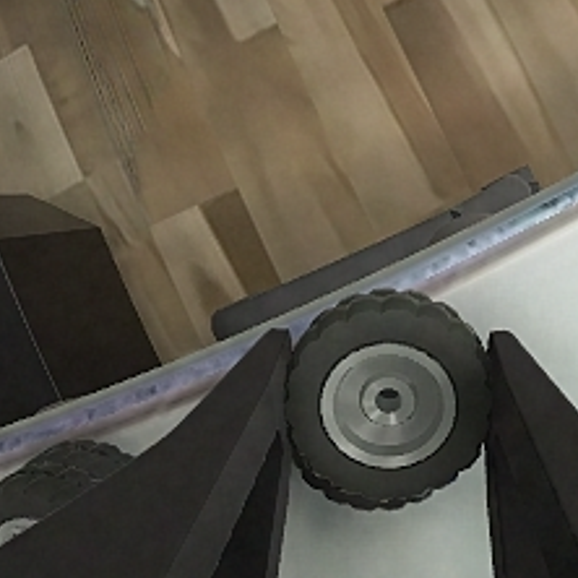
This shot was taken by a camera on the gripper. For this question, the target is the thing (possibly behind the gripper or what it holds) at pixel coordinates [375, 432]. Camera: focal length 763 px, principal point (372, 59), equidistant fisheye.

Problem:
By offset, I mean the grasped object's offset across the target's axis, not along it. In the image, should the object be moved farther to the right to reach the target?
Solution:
No

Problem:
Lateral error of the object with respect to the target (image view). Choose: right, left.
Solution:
Right

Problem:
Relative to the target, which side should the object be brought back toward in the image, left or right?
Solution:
Left

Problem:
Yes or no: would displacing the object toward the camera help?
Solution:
No

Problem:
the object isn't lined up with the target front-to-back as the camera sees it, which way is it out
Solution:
forward, toward the camera

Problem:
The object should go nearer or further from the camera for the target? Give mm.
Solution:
Further, 9.7 mm.
